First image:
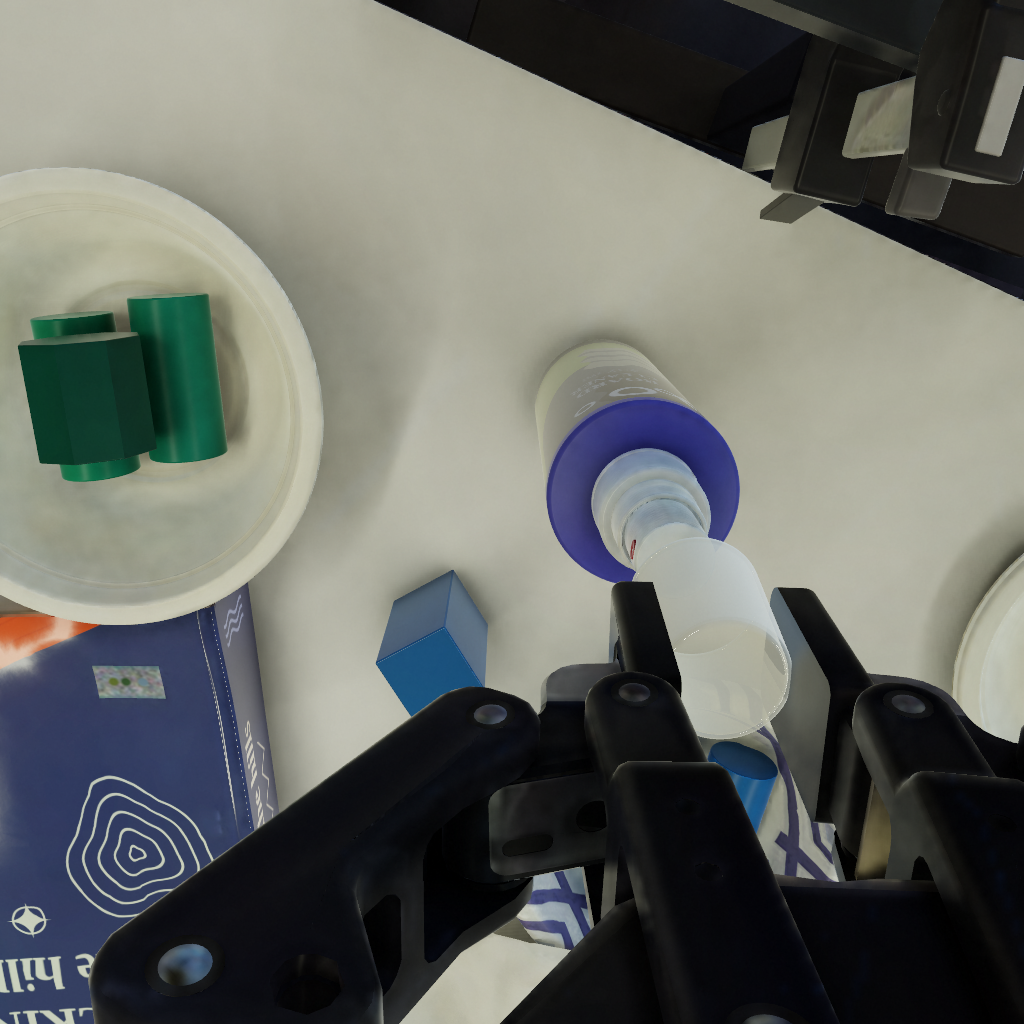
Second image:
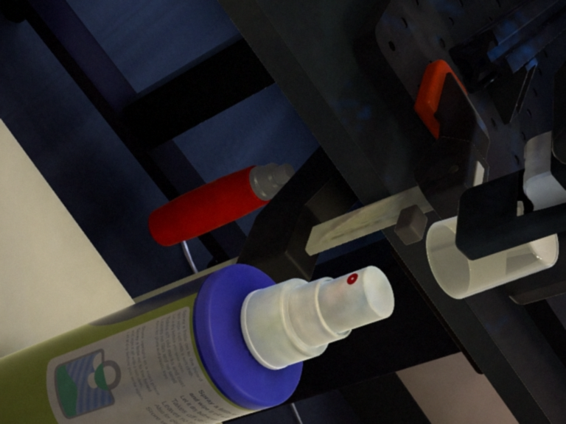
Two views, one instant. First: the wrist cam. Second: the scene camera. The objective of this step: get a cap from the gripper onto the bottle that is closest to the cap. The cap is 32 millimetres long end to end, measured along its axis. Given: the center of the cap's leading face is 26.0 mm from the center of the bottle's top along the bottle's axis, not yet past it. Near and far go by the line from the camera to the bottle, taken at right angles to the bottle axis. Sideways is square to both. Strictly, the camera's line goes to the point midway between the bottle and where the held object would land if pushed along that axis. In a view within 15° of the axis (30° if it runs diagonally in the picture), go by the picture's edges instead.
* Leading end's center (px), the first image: (694, 598)
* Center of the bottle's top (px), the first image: (675, 562)
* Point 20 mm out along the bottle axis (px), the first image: (691, 596)
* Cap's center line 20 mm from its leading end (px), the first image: (712, 647)
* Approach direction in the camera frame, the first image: [0.00, -0.29, 0.96]
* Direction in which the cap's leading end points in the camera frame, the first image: [0.02, -0.33, 0.94]
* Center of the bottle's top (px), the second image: (379, 291)
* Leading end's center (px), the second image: (448, 260)
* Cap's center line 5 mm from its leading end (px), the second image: (462, 255)
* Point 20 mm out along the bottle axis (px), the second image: (433, 272)
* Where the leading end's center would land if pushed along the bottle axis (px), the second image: (379, 284)
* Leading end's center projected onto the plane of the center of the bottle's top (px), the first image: (672, 552)

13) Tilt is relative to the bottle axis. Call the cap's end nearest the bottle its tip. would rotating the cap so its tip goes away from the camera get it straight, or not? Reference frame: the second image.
no

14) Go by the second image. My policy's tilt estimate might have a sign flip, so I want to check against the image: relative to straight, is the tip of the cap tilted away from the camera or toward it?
The tip is tilted away from the camera.

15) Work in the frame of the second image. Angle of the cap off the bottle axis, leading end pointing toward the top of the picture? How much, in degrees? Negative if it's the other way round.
1

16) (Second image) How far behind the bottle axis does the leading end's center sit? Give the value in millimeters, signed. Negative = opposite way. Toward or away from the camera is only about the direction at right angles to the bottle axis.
1

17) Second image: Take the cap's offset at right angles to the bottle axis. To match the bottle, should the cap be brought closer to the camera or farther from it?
Closer

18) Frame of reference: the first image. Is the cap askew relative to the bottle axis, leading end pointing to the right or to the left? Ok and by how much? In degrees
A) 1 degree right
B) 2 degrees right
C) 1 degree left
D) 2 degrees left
B

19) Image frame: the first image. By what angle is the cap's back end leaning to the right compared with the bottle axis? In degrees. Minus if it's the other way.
-2
